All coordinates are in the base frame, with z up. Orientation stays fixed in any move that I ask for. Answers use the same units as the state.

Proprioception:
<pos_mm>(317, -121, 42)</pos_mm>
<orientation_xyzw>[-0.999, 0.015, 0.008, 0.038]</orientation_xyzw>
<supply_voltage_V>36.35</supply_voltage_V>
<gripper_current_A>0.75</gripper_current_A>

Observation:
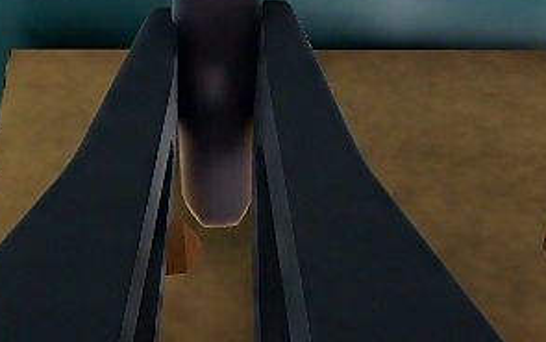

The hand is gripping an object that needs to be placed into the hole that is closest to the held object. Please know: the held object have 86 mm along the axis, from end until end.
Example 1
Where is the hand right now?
(317, -121, 42)

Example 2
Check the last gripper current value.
0.75 A
